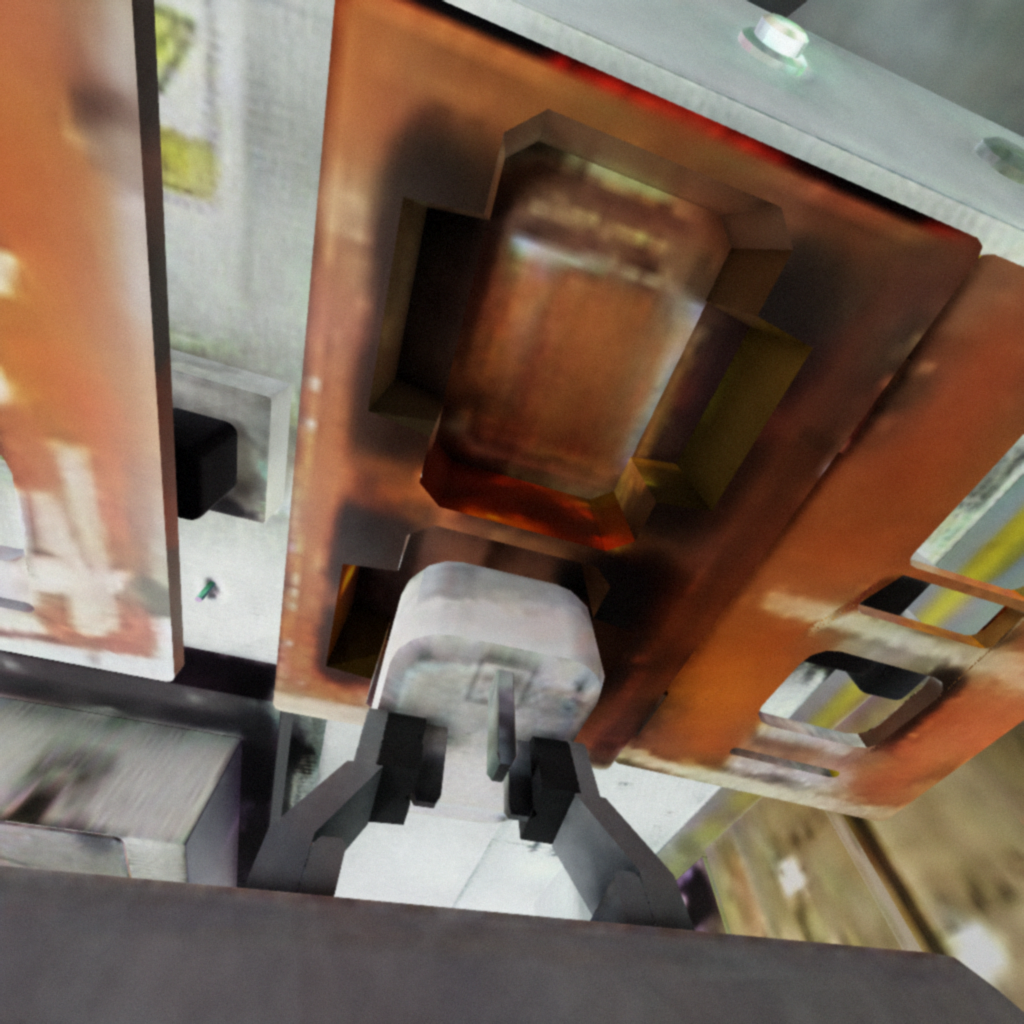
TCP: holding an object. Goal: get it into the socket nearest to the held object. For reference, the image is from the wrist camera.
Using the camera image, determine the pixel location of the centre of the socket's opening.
[477, 649]

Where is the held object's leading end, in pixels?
[475, 660]

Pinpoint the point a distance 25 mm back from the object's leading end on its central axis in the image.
[471, 730]

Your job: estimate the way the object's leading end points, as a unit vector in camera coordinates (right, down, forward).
[-0.02, -0.50, 0.86]

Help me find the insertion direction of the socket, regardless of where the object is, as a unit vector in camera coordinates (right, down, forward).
[-0.01, -0.50, 0.86]

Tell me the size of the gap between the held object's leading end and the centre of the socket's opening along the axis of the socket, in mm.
1.2 mm

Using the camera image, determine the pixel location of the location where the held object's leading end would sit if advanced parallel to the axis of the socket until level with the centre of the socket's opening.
[475, 657]

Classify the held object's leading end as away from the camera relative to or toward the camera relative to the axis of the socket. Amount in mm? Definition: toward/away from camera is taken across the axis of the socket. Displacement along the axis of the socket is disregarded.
away, 3.4 mm

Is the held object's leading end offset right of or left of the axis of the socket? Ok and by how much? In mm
left, 0.3 mm

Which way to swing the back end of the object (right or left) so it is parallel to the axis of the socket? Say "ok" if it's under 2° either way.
ok

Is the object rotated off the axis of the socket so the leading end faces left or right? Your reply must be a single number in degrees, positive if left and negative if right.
1
